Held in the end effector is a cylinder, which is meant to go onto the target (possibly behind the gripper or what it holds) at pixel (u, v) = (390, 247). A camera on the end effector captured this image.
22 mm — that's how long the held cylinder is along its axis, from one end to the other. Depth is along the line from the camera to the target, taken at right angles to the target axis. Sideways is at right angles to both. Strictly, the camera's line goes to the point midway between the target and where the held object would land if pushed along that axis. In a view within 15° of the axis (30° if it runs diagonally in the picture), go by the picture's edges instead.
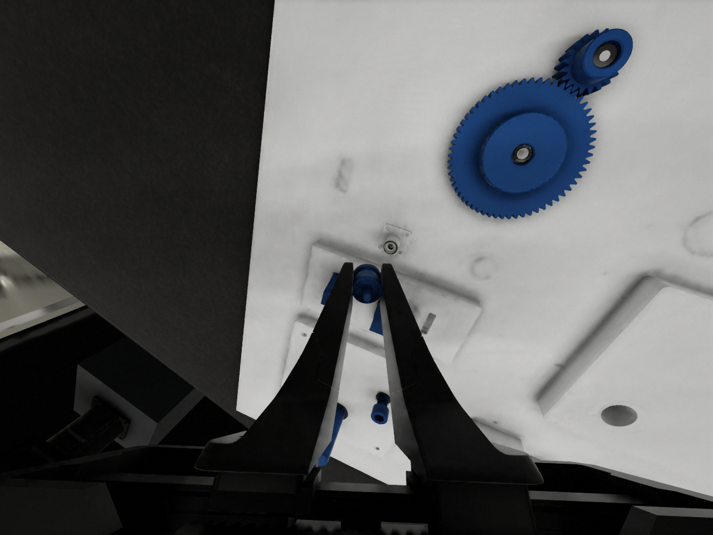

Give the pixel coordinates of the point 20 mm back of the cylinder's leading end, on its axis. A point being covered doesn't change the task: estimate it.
(367, 295)

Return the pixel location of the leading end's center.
(366, 277)

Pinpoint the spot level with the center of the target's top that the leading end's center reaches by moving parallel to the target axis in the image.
(379, 255)

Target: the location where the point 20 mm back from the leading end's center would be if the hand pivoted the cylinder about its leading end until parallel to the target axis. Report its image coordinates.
(355, 296)

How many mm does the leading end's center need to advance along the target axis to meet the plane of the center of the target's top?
32.6 mm

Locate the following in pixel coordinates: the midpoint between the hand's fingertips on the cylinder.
(365, 267)

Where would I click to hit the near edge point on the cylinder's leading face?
(373, 264)

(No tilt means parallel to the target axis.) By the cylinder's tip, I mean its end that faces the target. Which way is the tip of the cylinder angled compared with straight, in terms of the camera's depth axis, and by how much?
Away from the camera, 8.1°

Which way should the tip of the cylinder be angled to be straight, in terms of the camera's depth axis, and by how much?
Toward the camera, 8.1°

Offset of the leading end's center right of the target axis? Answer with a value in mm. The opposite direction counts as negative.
-3.5

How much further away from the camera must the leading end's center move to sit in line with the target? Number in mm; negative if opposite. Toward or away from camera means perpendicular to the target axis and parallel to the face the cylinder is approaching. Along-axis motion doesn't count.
-7.6

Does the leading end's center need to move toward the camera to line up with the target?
Yes

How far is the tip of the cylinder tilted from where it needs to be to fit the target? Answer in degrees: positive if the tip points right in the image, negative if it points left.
-11.7°

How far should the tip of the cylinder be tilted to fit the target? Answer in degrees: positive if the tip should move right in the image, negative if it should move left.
+11.7°

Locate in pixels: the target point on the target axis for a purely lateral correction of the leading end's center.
(379, 268)

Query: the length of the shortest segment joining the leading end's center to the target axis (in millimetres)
8.3 mm
